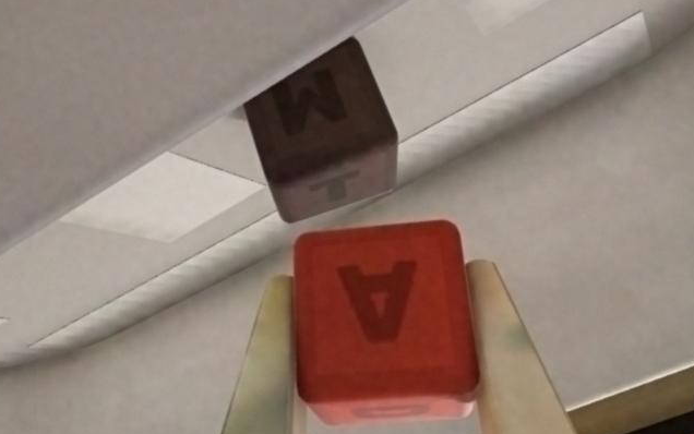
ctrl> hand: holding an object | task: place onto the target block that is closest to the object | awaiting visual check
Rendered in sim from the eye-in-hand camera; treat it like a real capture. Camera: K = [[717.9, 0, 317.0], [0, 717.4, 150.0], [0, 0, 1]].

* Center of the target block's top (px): (339, 187)
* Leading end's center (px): (379, 250)
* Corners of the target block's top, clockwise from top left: (271, 182), (398, 141), (396, 192), (287, 228)
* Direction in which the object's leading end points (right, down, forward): [-0.04, -0.87, 0.49]
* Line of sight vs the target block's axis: 68°
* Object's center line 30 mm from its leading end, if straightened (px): (429, 383)
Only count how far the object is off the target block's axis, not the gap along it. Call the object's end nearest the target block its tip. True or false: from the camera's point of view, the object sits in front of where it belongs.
True
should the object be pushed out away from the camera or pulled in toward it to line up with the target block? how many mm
pushed out away from the camera, 17.0 mm
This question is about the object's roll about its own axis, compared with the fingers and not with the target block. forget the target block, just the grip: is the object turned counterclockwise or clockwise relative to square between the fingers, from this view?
counterclockwise
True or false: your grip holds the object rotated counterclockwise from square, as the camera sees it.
True
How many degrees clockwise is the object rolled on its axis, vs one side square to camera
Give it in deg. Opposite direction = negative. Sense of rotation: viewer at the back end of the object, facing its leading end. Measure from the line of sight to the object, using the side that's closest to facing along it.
-2
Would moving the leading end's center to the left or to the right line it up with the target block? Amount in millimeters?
Left, 3.8 mm
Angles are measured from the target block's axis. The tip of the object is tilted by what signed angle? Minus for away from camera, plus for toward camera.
-5°
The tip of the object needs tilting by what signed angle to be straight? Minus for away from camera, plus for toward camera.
+5°
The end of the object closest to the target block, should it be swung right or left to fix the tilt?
It should be swung left.
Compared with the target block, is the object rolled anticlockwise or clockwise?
Anticlockwise
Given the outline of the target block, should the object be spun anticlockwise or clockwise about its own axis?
Clockwise
